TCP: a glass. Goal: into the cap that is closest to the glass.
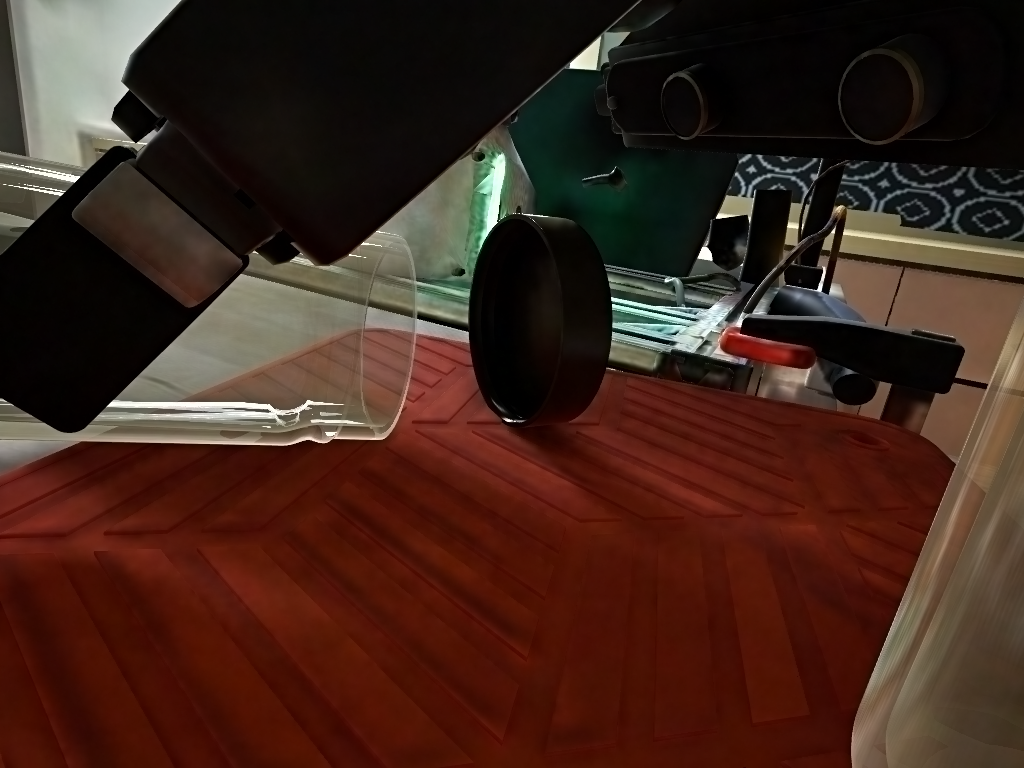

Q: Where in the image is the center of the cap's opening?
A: (508, 322)
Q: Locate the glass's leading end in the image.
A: (384, 338)
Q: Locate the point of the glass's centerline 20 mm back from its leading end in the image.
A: (288, 327)
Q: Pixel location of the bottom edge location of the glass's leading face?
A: (375, 438)
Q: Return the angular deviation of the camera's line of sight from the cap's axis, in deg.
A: 63°
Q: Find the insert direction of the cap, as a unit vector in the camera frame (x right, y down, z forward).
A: [0.89, -0.05, 0.45]
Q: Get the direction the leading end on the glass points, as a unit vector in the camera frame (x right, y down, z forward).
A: [0.89, 0.07, 0.46]
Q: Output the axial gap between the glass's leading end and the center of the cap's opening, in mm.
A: 30 mm
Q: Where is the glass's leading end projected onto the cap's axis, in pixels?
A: (385, 323)
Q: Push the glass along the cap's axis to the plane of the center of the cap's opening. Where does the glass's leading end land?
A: (507, 336)
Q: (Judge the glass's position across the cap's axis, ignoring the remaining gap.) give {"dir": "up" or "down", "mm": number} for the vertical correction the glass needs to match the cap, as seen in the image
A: {"dir": "up", "mm": 3}
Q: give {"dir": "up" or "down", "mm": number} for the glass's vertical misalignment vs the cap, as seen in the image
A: {"dir": "down", "mm": 3}
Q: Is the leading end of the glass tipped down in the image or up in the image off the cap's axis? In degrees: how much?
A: down, 7°
